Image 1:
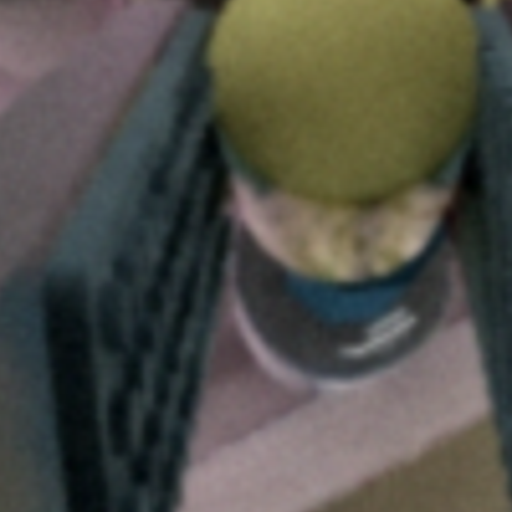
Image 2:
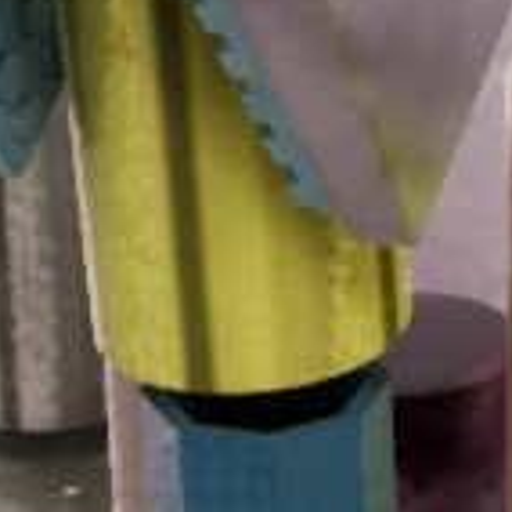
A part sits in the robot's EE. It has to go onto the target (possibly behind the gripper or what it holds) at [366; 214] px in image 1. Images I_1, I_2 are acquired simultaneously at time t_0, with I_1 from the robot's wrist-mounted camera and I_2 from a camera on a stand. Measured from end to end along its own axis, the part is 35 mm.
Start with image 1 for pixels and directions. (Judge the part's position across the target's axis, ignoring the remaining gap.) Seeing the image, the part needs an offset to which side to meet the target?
The right

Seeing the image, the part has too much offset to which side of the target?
The left

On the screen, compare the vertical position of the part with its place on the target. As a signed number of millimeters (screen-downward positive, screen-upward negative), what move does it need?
+3.4 mm

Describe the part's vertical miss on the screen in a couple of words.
Too far up

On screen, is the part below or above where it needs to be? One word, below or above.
above

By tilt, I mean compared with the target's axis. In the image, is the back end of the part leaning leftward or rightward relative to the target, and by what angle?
Leftward, 3°

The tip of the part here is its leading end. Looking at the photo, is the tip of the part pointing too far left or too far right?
It's pointing too far right.

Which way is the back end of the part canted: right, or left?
It's canted left.
